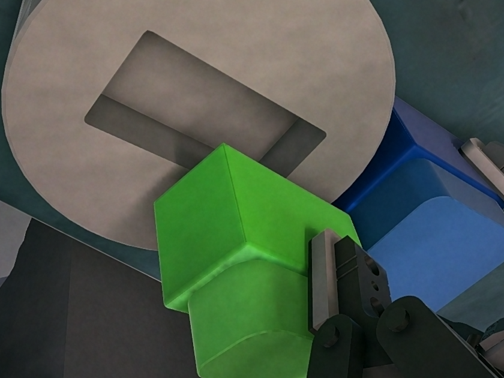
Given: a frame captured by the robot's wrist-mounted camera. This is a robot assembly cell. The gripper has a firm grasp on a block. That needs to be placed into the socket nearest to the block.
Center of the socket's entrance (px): [213, 128]
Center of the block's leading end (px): [259, 209]
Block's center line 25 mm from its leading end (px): [275, 271]
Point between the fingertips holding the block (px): [293, 295]
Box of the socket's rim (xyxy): [81, 27, 329, 202]
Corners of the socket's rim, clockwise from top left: [146, 27], [329, 134], [262, 202], [81, 122]
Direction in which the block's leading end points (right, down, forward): [-0.23, -0.74, 0.63]
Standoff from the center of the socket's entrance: 5.5 mm
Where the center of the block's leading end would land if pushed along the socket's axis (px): [256, 197]
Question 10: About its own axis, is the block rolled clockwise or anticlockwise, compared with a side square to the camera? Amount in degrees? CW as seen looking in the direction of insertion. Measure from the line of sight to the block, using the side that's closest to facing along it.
35° anticlockwise
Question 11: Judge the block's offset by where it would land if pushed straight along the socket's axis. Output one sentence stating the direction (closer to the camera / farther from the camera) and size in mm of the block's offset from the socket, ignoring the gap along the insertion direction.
The block is 33.1 mm farther from the camera.
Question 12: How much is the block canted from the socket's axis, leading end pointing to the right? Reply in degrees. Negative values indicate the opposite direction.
0
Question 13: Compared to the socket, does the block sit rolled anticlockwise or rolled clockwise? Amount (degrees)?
6° clockwise
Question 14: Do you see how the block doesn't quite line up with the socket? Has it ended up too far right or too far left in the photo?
It's ended up too far right.
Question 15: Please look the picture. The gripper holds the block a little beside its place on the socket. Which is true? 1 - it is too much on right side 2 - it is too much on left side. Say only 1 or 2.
1
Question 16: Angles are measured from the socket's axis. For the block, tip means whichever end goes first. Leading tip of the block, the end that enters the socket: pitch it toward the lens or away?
Away
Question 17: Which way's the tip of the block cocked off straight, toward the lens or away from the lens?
Toward
